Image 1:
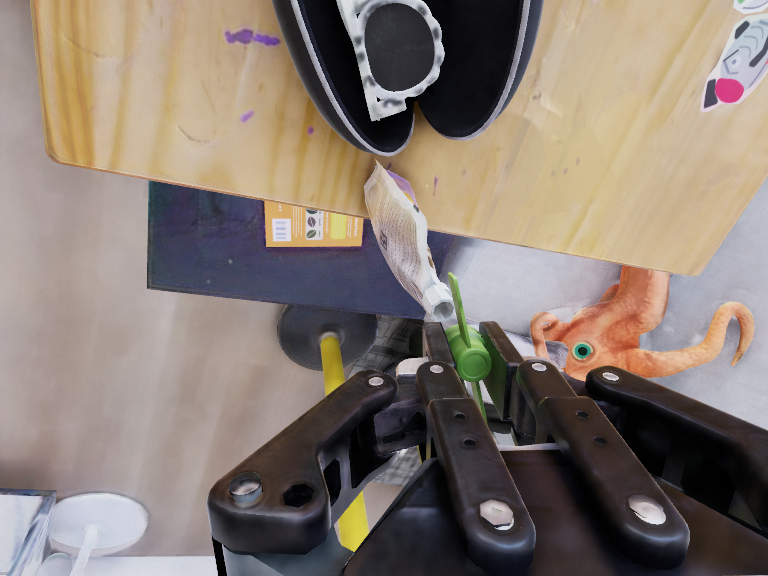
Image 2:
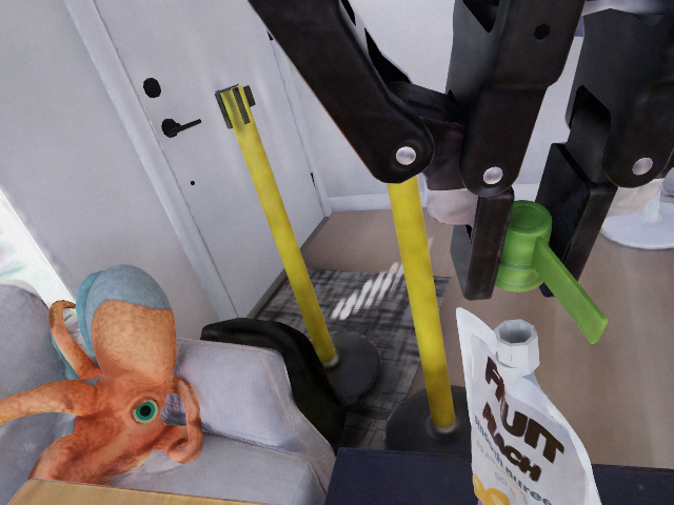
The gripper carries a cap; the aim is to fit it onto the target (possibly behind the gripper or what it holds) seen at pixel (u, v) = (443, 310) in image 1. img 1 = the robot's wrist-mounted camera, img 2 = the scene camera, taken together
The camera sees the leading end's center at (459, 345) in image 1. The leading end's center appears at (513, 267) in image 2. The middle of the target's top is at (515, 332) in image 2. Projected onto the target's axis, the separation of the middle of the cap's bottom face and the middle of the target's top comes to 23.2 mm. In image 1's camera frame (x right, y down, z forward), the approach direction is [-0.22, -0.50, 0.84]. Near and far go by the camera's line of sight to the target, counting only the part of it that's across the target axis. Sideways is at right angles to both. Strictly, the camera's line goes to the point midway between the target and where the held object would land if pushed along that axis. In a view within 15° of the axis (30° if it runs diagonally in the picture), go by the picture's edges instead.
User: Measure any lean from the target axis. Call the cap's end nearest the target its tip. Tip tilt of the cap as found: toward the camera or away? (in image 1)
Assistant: As found, the tip is tilted 18° away from the camera.

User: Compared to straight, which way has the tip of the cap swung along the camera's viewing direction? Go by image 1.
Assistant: Away from the camera

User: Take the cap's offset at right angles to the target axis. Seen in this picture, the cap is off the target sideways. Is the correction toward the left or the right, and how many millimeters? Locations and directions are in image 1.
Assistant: Toward the right, 2 mm

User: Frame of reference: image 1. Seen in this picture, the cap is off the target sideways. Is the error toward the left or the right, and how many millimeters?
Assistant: Toward the left, 2 mm
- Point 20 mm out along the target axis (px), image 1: (460, 337)
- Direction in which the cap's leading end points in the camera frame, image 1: [-0.10, -0.24, 0.97]
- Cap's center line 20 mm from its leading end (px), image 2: (524, 215)
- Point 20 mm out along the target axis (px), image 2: (510, 279)
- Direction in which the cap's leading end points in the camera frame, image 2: [0.13, 0.67, 0.73]
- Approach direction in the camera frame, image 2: [0.25, 0.83, 0.49]
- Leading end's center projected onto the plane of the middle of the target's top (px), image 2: (518, 329)
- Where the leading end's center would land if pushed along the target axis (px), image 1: (440, 313)
